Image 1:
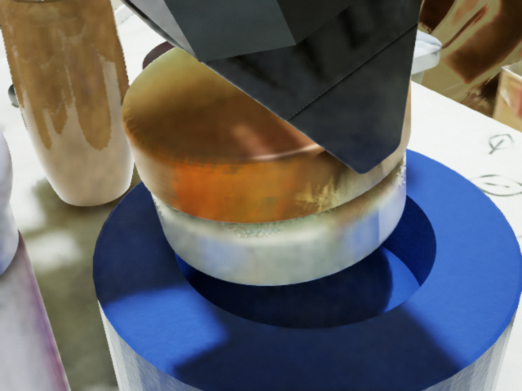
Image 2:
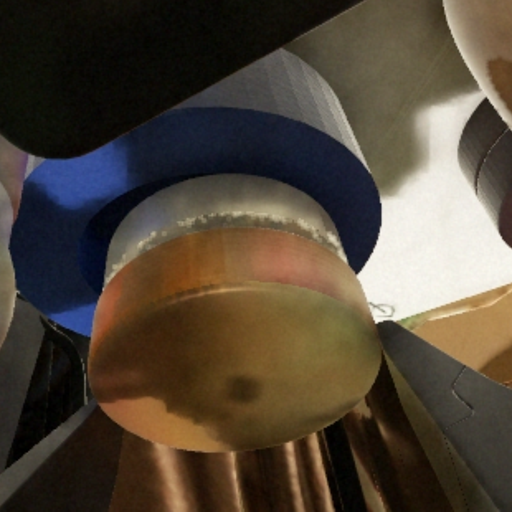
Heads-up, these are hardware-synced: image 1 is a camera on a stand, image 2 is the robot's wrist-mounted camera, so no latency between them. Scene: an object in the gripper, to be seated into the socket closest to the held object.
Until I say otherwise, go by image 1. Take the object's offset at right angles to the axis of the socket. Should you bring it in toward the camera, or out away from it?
In toward the camera
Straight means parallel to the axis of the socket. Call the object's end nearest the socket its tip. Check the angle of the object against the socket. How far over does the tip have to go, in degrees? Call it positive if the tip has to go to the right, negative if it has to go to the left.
-6.3°
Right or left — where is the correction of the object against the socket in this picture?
Right
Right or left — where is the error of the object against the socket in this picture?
Left
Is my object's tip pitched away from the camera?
Yes.
